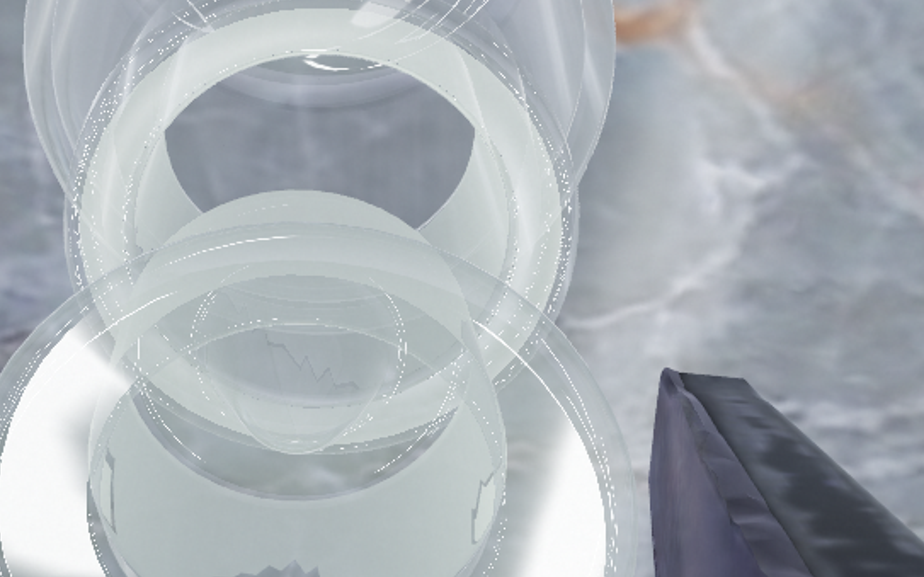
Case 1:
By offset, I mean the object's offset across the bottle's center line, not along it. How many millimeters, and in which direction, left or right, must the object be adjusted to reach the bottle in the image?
2 mm, right

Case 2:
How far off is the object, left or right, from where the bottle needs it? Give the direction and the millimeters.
2 mm left

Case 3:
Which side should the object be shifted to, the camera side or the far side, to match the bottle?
The camera side, 4 mm.
